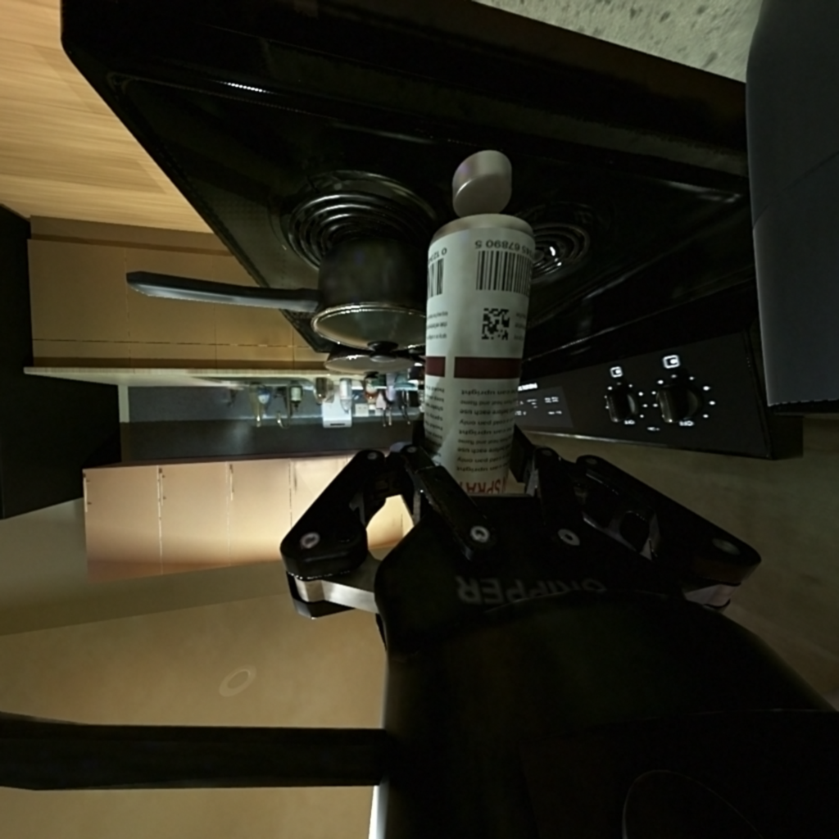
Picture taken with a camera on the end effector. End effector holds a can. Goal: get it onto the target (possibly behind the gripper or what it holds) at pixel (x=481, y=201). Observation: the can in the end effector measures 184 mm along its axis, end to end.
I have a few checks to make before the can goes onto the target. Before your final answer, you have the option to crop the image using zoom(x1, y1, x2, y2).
zoom(320, 150, 620, 450)
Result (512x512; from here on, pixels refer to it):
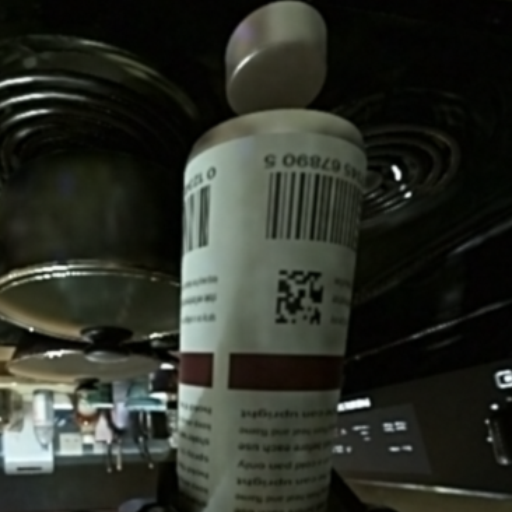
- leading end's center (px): [273, 153]
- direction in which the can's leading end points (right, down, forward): [0.02, -0.97, -0.24]
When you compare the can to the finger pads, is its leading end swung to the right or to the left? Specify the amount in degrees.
left, 0.3°
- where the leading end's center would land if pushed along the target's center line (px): [272, 126]
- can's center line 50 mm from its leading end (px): [261, 326]
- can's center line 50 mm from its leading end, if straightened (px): [276, 319]
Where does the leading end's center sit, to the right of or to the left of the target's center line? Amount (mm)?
left, 1 mm
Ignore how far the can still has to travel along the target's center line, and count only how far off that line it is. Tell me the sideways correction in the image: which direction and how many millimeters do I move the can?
Right, 1 mm
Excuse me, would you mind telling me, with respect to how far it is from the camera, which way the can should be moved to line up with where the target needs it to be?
Nearer the camera
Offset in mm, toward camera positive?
-14 mm
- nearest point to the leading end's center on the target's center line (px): [275, 117]
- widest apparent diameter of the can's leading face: 175 px
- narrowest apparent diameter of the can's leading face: 77 px
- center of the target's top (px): [275, 87]
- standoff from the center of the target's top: 8 mm
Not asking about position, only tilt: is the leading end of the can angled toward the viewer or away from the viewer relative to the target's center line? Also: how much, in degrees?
toward, 12.0°
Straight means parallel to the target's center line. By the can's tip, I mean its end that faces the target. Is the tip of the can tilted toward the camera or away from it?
toward
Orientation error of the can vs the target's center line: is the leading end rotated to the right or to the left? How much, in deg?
right, 5.8°
